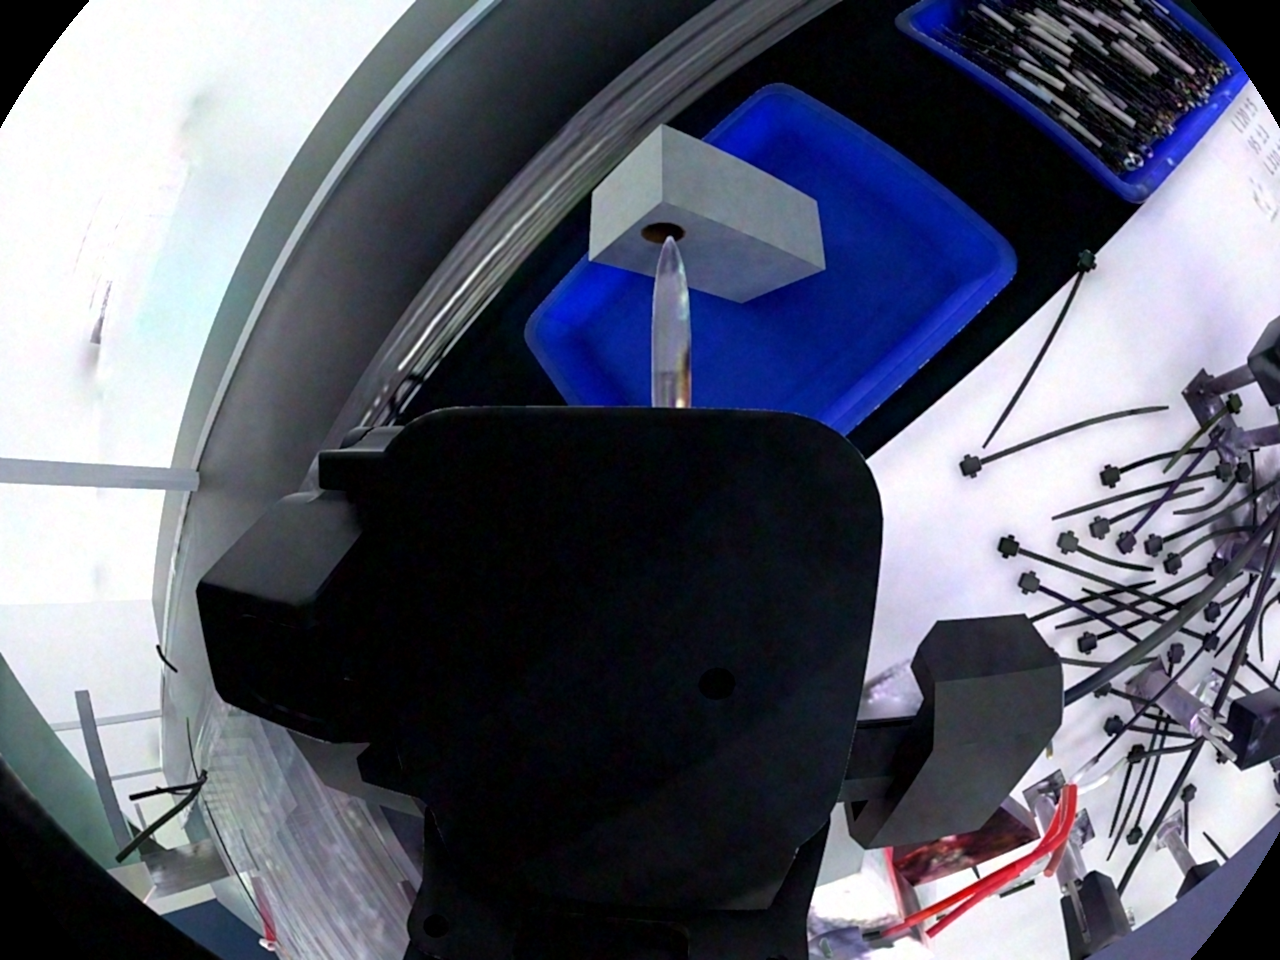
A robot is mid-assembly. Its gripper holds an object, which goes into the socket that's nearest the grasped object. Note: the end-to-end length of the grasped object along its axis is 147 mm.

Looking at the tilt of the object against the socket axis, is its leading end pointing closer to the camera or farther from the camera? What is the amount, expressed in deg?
5 deg farther
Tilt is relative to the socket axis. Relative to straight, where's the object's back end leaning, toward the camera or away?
It's leaning toward the camera.
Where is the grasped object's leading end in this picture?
(670, 237)
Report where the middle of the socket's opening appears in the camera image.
(663, 233)
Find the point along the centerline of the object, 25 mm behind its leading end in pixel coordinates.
(670, 290)
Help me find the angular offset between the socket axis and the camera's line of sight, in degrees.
60
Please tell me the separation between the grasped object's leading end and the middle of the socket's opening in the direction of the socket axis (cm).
0.3
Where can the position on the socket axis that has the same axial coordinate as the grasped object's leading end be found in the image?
(663, 240)
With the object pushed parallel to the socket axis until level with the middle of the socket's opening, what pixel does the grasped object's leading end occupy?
(669, 231)
